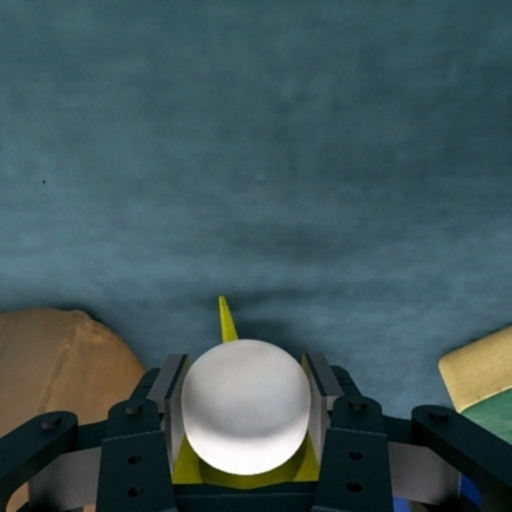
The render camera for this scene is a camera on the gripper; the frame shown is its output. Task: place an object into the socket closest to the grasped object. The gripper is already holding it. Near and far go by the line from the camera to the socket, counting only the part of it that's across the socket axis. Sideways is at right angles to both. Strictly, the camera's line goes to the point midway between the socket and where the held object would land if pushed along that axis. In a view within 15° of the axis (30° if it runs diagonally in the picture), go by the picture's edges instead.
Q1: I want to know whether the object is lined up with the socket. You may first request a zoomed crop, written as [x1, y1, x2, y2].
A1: [160, 272, 400, 512]
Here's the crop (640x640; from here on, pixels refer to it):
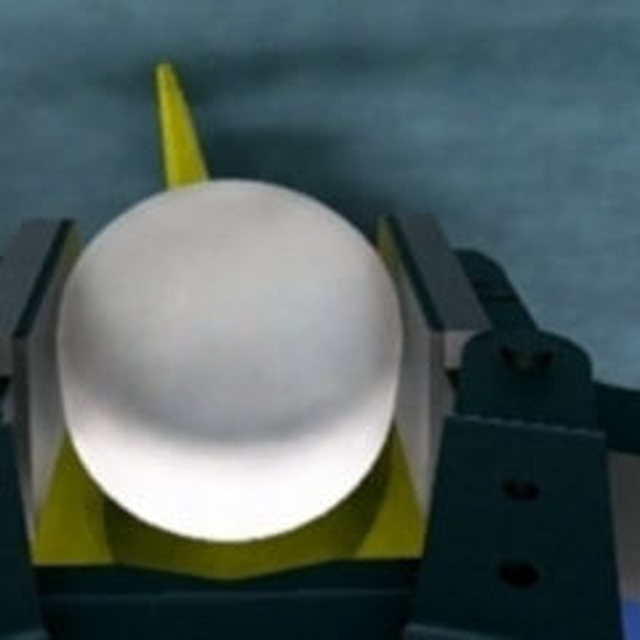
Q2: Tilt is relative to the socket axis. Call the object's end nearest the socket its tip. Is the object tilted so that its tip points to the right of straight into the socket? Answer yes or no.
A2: no
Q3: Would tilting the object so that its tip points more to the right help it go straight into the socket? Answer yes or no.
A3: yes
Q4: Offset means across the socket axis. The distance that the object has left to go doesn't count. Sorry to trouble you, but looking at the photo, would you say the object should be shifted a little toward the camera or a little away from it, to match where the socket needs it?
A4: toward
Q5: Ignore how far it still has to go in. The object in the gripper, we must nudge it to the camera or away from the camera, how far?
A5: To the camera, 0.8 mm.
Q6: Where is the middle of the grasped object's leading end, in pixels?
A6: (229, 373)
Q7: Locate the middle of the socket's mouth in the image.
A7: (234, 447)
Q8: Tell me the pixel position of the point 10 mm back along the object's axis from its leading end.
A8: (229, 326)
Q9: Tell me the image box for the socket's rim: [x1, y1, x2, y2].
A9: [82, 304, 392, 622]
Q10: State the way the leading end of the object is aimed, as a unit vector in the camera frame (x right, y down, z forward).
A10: [-0.02, 0.78, 0.62]
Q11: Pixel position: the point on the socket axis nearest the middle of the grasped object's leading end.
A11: (206, 393)
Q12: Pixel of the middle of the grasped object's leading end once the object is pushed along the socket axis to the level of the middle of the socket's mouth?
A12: (256, 429)
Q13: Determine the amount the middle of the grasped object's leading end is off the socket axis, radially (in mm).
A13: 3.7 mm
